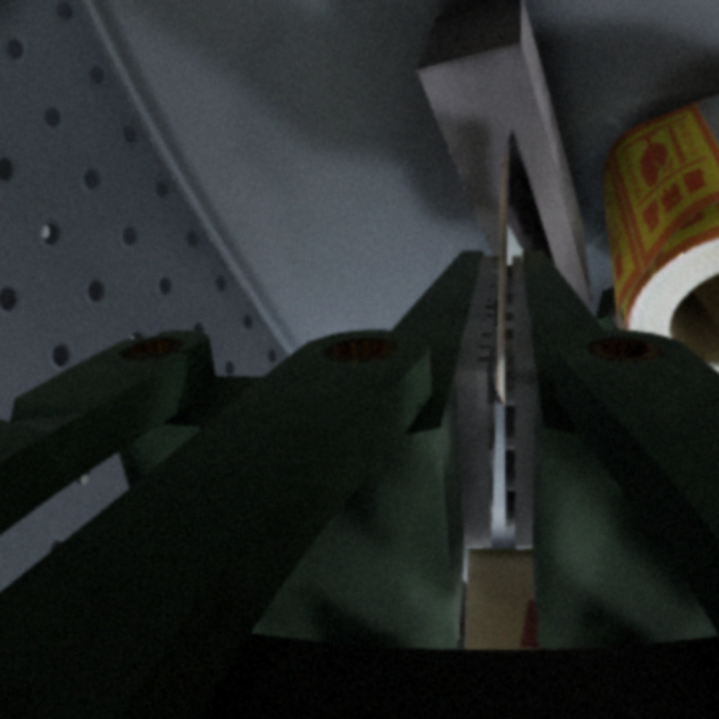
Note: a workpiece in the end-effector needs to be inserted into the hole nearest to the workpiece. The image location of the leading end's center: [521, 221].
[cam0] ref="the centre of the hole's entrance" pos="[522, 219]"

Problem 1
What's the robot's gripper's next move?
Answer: Swing the workpiece's rear end 6 deg toward the camera, pivoting on its leading end. Move the workpiece 1.6 mm away from the camera. Then guide it straight in.
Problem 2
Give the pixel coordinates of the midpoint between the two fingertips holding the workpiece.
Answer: [502, 308]
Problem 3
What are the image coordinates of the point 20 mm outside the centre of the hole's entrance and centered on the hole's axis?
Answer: [523, 273]
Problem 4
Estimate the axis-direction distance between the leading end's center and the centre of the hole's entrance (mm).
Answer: 2.9 mm
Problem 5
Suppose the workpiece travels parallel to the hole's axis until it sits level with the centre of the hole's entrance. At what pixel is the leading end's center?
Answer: [521, 214]
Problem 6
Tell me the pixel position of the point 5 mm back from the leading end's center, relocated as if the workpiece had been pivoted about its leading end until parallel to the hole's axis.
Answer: [521, 234]
